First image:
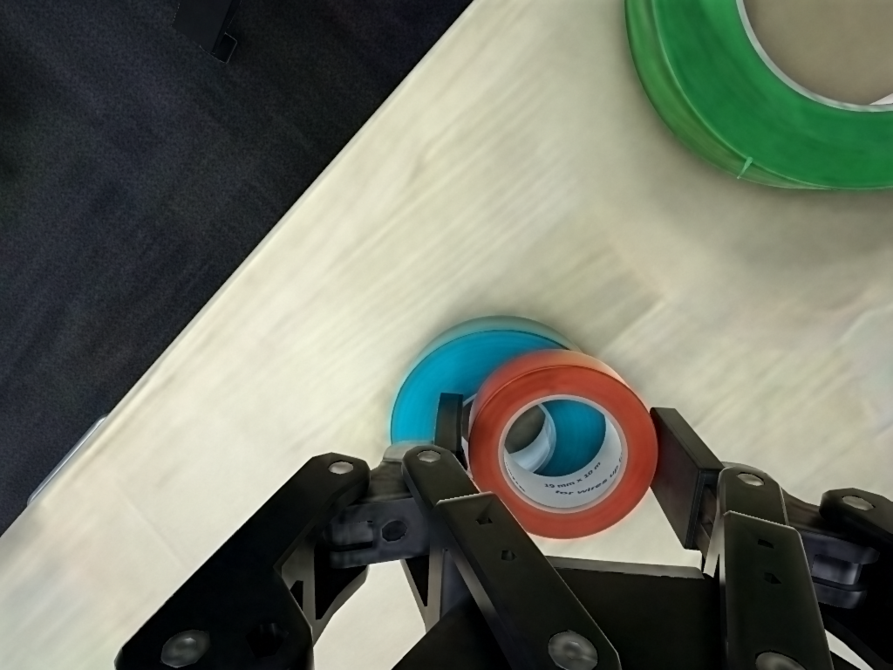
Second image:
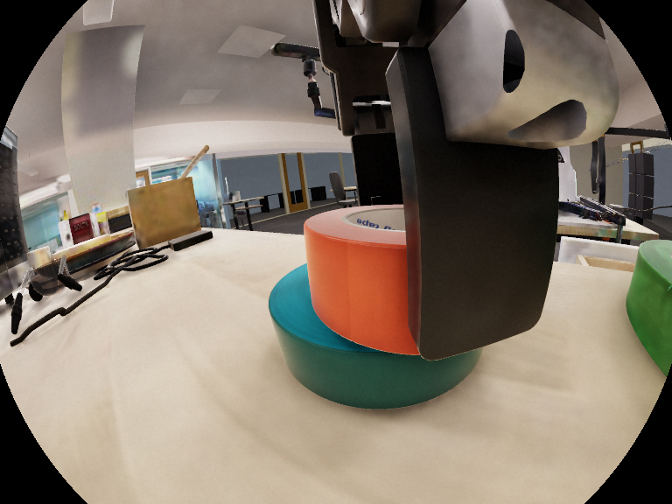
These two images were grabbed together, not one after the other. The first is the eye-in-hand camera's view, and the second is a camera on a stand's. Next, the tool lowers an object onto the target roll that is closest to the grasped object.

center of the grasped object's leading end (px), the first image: (552, 428)
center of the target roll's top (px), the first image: (501, 438)
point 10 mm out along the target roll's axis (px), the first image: (502, 453)
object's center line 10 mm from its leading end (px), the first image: (557, 440)
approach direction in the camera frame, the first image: [0.07, -0.27, 0.96]
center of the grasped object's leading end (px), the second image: (411, 289)
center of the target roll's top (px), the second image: (380, 277)
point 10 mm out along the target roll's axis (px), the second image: (378, 247)
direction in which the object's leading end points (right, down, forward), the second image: [0.06, 0.95, 0.30]
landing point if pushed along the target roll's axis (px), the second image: (411, 296)
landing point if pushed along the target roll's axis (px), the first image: (551, 425)
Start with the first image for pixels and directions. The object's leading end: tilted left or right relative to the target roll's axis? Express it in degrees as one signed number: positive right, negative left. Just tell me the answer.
-1
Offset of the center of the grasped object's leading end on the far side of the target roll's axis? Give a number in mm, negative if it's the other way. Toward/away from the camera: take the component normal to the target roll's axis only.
-2
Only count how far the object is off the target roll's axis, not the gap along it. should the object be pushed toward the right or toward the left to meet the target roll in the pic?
toward the left
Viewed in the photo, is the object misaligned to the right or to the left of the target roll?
Right
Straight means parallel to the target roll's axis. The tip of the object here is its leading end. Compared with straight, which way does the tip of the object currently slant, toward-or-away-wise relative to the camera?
Away from the camera
